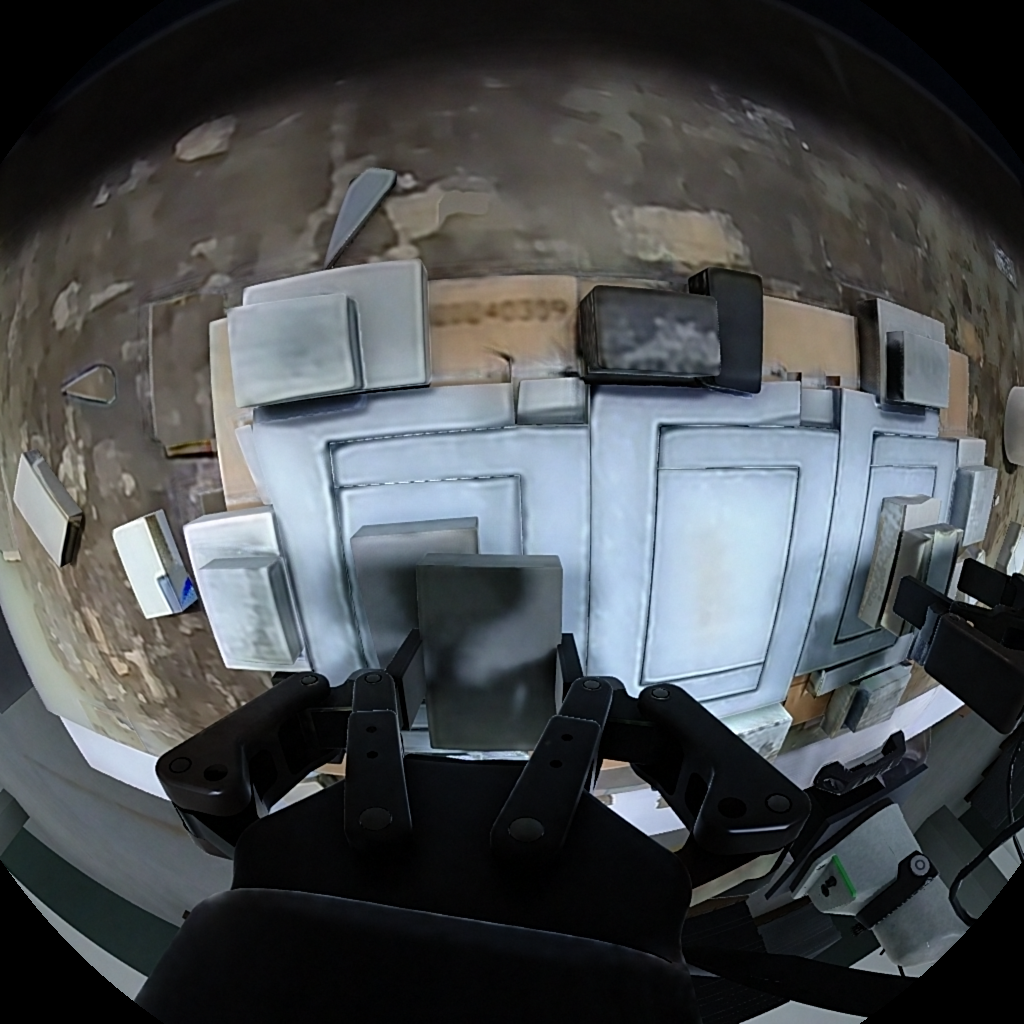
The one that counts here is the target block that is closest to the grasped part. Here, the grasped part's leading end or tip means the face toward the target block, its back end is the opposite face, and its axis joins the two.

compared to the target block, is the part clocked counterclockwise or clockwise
clockwise
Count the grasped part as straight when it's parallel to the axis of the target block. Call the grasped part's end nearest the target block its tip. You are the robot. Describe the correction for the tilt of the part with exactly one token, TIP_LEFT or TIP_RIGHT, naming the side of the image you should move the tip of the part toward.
TIP_LEFT
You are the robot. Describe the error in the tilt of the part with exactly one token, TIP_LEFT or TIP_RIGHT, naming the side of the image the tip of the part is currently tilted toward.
TIP_RIGHT
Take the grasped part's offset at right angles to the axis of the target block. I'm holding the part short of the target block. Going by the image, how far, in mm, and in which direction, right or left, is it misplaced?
29.4 mm, right
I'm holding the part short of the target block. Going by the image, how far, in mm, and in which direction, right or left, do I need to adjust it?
29.4 mm, left
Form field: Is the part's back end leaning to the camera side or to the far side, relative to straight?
The back end leans 6° to the camera side.
